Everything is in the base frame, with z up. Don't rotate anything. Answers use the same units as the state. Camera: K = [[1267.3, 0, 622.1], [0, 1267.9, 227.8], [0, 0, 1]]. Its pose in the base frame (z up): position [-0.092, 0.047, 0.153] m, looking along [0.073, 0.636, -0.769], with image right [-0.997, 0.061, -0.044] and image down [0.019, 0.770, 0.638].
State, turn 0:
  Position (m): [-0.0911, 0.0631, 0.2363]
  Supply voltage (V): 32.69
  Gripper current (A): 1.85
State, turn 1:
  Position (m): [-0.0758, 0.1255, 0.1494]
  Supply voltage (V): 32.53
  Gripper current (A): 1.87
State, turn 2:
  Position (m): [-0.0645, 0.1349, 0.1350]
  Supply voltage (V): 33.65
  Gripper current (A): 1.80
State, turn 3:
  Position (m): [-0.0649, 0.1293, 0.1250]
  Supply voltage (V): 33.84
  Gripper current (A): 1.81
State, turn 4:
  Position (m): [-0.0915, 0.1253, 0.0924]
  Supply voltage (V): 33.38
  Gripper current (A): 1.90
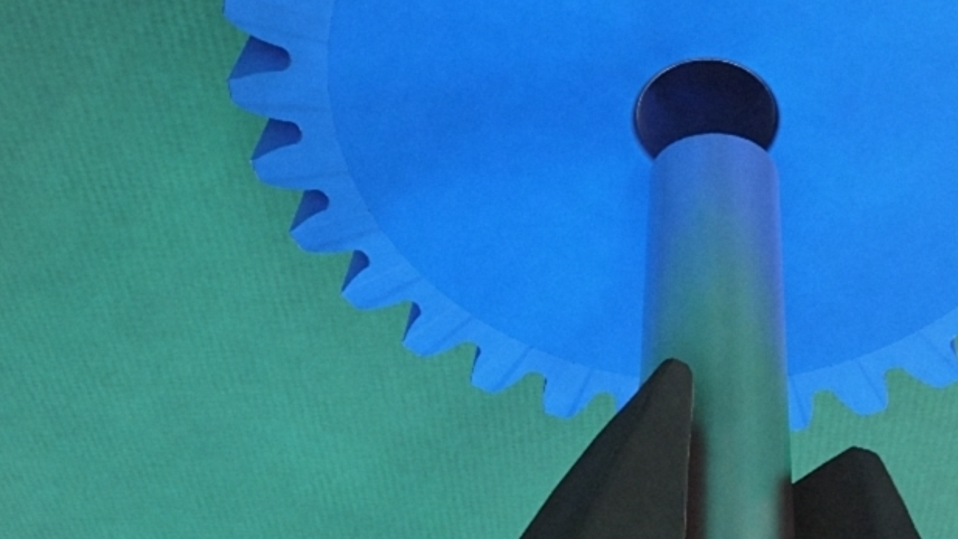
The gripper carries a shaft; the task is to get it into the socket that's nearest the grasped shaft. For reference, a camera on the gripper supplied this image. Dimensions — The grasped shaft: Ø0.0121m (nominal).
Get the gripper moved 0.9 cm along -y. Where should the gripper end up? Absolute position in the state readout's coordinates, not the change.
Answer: [-0.0915, 0.1163, 0.0924]

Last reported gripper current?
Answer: 1.90 A
